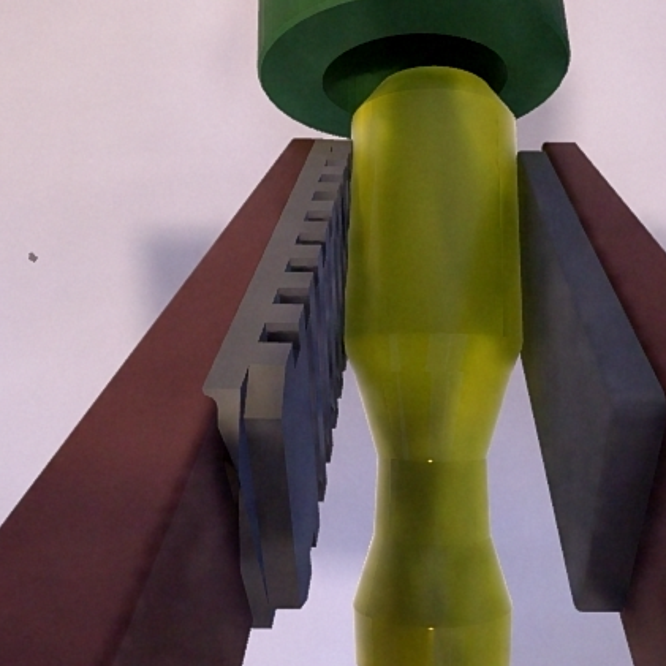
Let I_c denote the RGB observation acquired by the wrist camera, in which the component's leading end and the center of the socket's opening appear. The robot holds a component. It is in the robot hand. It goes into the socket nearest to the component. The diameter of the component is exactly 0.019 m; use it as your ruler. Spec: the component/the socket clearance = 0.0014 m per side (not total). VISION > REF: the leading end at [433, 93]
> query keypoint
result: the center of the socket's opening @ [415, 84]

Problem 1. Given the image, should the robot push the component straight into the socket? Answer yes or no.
No. Tilt the component's tail end 3 degrees to the right, pivoting on its leading end. Move the component 2.0 mm to the left. Then slide it straight in.
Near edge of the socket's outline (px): [410, 33]
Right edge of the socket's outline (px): [507, 78]
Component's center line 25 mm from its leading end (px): [433, 304]
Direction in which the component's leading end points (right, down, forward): [0.00, -0.95, 0.30]
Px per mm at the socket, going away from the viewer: 4.1
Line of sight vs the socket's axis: 62 degrees
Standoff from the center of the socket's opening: 1.2 mm
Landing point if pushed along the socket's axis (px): [432, 84]
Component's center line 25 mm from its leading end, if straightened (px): [447, 304]
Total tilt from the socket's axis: 3 degrees
